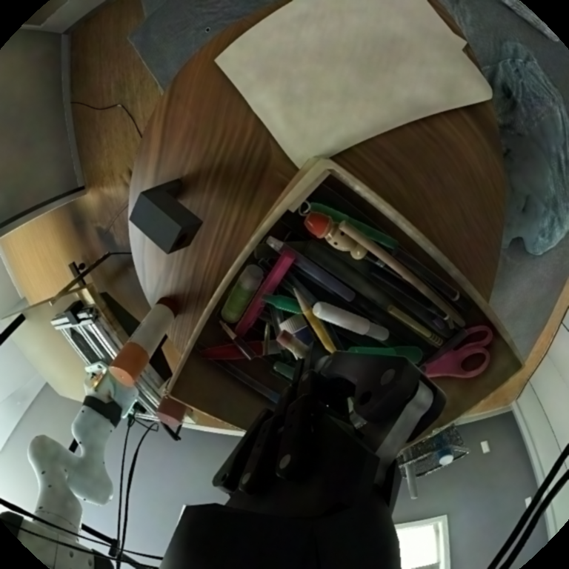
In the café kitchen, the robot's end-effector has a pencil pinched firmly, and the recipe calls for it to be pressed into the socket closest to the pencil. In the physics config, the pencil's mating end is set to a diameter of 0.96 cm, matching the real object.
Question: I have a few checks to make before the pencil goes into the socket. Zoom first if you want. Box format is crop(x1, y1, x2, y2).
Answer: crop(120, 190, 330, 400)
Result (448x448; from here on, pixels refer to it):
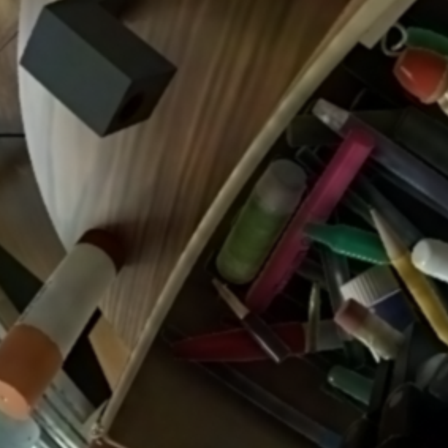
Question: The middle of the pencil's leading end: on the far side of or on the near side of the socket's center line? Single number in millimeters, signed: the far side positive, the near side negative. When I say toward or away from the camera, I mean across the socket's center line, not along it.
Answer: 2
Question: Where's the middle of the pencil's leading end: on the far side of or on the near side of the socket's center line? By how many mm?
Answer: 2 mm to the far side
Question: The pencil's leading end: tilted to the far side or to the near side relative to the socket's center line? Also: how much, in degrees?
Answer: 2 degrees to the near side
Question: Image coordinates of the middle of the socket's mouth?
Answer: (131,107)
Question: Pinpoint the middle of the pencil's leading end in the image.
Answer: (342,308)
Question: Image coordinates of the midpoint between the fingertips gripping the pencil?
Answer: (423,353)
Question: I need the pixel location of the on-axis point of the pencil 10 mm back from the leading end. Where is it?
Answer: (367,327)
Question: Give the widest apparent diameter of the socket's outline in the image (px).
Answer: 35
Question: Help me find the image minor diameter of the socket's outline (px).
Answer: 12
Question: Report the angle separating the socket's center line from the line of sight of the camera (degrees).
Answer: 69
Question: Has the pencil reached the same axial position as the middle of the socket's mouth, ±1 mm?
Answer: no
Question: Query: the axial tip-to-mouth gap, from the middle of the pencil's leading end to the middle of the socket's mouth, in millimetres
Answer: 89
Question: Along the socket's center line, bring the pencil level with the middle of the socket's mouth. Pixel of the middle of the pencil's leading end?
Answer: (118,126)
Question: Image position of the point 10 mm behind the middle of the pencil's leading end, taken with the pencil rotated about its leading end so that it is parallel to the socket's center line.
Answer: (367,327)
